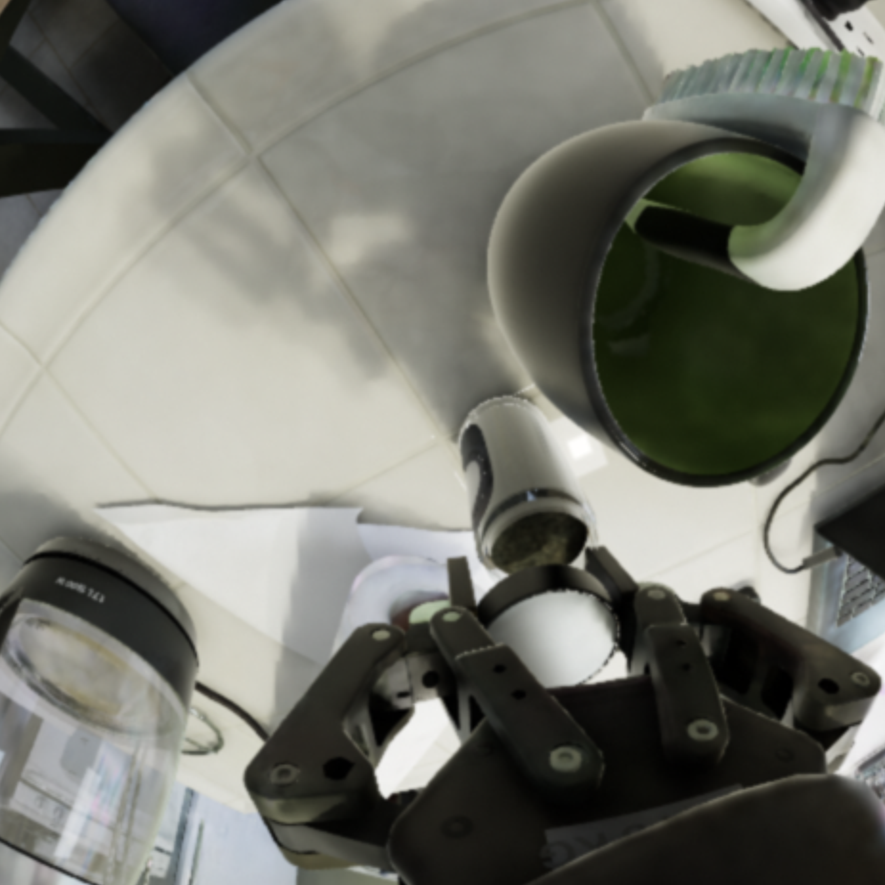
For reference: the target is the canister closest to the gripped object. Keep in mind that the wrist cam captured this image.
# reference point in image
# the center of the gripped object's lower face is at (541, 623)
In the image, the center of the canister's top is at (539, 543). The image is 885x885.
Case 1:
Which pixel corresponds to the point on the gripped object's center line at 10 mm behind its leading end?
(548, 645)

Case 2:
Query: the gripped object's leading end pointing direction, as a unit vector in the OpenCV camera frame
[-0.04, -0.48, 0.87]

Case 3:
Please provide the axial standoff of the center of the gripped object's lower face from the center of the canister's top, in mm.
28

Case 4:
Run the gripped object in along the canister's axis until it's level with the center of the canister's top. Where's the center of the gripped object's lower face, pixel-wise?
(525, 562)

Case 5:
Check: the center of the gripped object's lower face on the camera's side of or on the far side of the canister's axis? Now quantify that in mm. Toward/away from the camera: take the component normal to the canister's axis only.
7 mm to the far side

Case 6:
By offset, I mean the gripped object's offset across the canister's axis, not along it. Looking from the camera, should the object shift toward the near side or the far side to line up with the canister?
Near side

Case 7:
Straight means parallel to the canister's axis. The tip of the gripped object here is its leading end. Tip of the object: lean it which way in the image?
Right

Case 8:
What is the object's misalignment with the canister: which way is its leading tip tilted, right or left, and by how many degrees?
Left, 2.6 degrees

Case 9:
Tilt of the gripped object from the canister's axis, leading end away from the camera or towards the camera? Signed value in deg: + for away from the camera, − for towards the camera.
8.8

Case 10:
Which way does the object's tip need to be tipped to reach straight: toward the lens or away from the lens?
Toward the lens, by 8.8°.

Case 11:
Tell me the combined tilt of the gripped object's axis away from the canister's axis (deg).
9.2
